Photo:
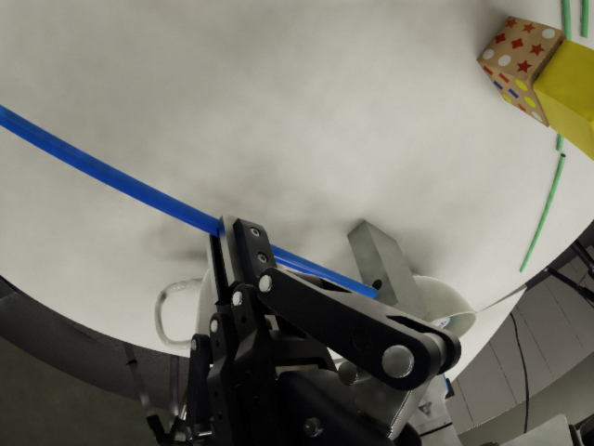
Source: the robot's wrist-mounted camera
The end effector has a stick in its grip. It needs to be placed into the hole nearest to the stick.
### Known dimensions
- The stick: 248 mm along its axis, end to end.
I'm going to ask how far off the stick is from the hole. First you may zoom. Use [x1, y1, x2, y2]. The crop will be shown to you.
[330, 250, 430, 350]
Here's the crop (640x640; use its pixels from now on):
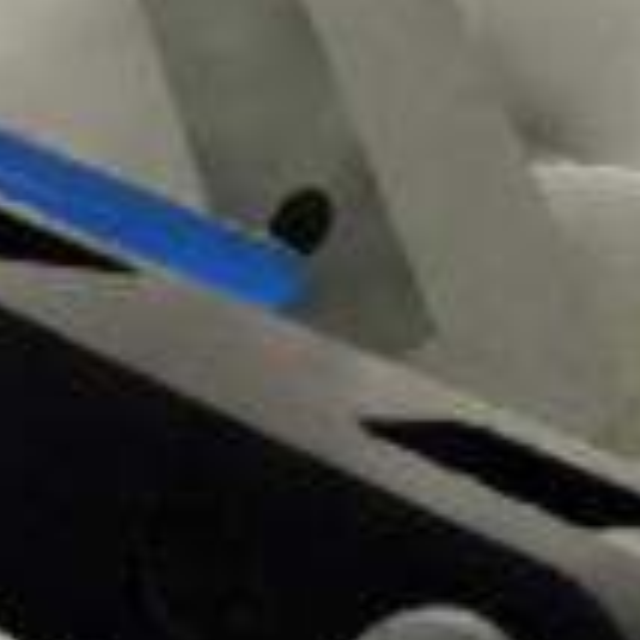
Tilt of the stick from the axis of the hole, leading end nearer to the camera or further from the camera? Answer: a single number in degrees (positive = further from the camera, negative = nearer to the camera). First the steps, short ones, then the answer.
If it were straight, the stick would be seen about 39° from end-on
It's seen about 38° from end-on
Its back end leans 39 - 38 = 1° nearer to the camera, so its leading end points further from the camera
=> +1
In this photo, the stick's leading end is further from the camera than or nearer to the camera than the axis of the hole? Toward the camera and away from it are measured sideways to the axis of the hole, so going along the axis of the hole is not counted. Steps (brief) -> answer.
Leading end at [275, 278], hole at [300, 223]
Gap along the axis ≈ 10.2 mm
Pushed straight in, it lands at [326, 297]
Its miss has a component of 53.5 px nearer to the camera
Scale that way ≈ 6.51 px/mm
Offset = 53.5 / 6.51 = 8.2 mm
=> Nearer
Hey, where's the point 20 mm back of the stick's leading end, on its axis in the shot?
[166, 234]
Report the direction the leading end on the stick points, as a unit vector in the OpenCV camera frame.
[0.75, 0.40, 0.52]
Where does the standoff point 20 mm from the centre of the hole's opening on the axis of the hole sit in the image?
[197, 179]
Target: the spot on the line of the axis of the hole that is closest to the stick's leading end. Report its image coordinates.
[249, 201]
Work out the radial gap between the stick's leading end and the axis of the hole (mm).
10.8 mm
